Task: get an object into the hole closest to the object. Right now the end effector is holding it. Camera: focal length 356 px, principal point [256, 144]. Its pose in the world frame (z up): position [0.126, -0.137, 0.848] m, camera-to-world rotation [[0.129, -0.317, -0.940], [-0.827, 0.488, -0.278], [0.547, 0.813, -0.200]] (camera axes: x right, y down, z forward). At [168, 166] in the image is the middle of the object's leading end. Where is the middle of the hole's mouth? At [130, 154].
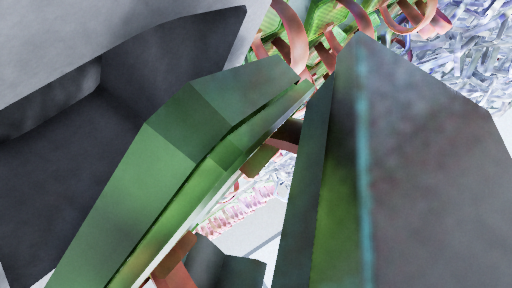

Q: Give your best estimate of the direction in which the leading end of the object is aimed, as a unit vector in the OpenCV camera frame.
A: [-0.75, -0.66, 0.04]
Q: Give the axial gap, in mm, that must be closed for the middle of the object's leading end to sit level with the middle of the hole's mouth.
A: 6 mm
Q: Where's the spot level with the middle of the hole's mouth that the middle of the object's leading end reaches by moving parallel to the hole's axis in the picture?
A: [144, 146]
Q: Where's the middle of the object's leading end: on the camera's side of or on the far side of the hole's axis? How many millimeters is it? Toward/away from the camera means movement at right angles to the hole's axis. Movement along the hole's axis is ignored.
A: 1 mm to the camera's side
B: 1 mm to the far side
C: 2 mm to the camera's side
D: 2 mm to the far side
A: D
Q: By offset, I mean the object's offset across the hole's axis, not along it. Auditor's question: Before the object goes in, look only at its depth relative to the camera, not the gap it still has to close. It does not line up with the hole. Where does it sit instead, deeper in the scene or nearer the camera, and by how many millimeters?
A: Deeper in the scene, 2 mm
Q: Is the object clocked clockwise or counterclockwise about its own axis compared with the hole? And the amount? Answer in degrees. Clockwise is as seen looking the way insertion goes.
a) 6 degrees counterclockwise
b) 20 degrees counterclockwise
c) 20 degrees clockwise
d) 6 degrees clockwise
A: c
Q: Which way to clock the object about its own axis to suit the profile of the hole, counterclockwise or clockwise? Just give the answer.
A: counterclockwise
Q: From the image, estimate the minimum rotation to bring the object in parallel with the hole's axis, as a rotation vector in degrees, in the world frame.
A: [0, 4, 1]
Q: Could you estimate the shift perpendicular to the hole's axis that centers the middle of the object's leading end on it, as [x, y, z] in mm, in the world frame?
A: [1.8, 2.6, 0.8]
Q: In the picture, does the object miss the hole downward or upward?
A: It misses upward in the picture.
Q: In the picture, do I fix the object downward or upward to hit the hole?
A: Fix it downward in the picture.
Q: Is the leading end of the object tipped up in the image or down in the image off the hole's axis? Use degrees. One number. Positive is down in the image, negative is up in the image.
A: -1
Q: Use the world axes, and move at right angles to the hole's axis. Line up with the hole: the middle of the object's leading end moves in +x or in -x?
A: +x
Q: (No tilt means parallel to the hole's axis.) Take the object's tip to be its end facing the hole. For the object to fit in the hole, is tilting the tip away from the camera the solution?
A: Yes
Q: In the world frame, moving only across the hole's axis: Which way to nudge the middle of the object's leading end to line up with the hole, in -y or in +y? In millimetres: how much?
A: +y, 3 mm
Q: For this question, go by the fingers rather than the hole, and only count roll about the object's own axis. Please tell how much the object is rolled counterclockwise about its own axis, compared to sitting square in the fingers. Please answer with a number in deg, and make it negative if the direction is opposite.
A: -19
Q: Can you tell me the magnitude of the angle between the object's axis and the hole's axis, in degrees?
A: 4 degrees
